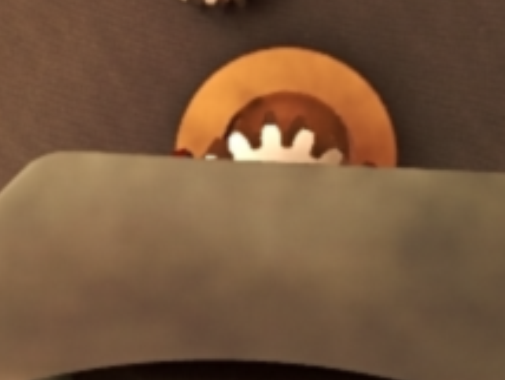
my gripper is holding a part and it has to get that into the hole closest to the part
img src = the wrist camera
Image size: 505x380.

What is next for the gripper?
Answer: Shift the part 4 mm to the right and 3 mm toward the top of the picture. Then guide it straight in.

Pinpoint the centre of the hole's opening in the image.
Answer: [286, 160]

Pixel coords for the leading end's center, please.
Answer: [274, 186]

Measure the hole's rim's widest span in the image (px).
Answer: 139 px

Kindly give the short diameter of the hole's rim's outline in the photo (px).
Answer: 135 px

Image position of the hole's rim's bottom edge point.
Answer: [286, 228]

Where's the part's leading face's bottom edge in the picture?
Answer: [274, 258]

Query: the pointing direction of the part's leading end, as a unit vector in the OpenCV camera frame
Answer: [0.01, -0.19, 0.98]

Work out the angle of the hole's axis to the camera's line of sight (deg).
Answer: 10 deg

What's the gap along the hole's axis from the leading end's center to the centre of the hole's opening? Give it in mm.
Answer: Unclear when looking along the axis: roughly 12 to 30 mm. A look from the side would settle it.

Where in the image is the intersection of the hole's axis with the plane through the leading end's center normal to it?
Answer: [288, 176]

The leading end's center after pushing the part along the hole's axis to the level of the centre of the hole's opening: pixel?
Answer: [274, 169]
